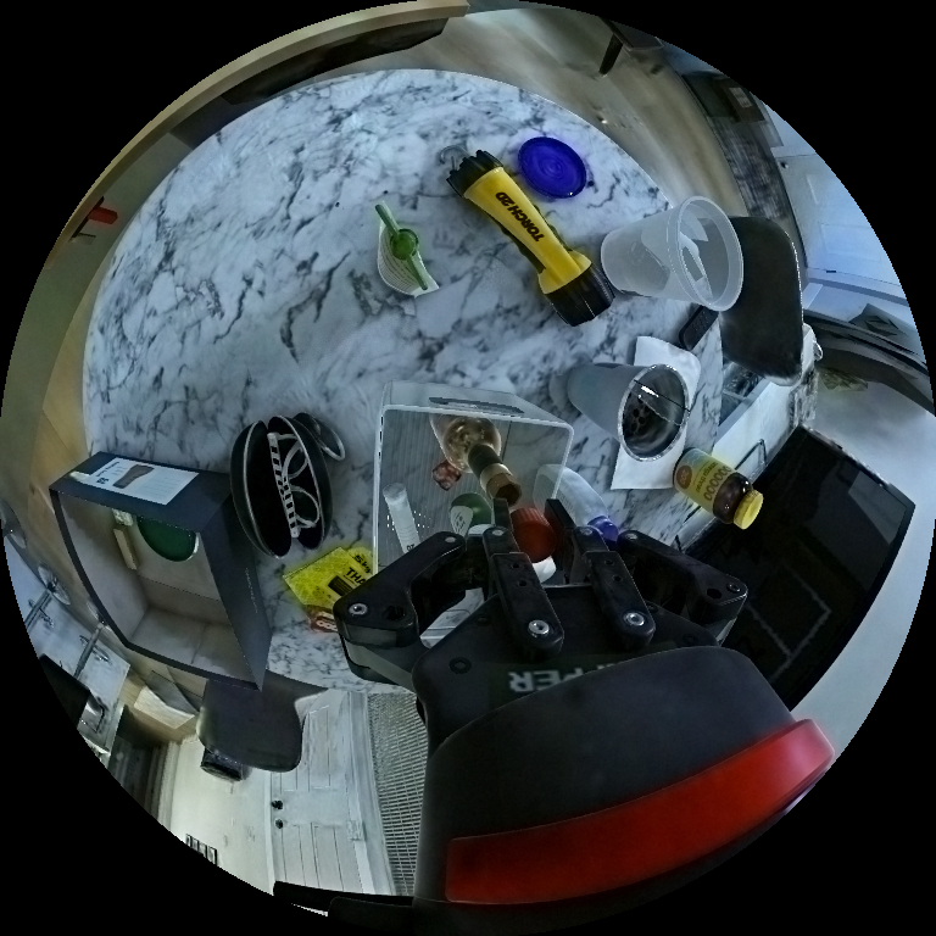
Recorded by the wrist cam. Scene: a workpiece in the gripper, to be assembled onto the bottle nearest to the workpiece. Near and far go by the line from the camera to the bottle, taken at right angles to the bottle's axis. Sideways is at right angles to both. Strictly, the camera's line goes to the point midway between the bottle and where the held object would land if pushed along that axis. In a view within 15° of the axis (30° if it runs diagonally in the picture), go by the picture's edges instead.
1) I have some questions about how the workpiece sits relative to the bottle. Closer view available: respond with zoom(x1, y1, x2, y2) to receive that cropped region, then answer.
zoom(440, 460, 570, 590)
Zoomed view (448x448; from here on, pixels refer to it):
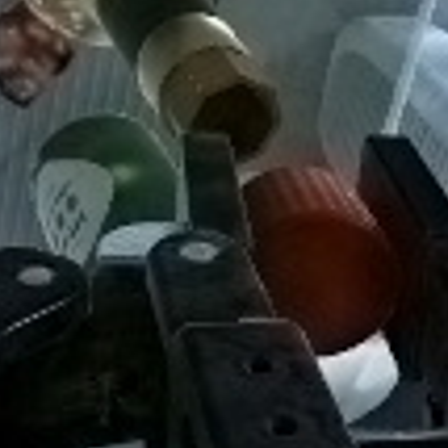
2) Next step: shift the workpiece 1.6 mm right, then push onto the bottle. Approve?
Not yet. Tilt the workpiece's tail end 5° right and 16° away from the camera, pivoting on its leading end. Then make that move, and push it straight on.
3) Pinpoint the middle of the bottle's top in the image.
(232, 124)
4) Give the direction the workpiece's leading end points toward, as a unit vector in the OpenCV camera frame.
[-0.01, -0.25, 0.97]
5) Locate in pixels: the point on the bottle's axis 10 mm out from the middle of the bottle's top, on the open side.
(252, 153)
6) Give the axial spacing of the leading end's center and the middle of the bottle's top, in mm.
32.1 mm
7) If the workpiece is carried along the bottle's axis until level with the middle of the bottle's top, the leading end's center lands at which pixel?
(224, 129)
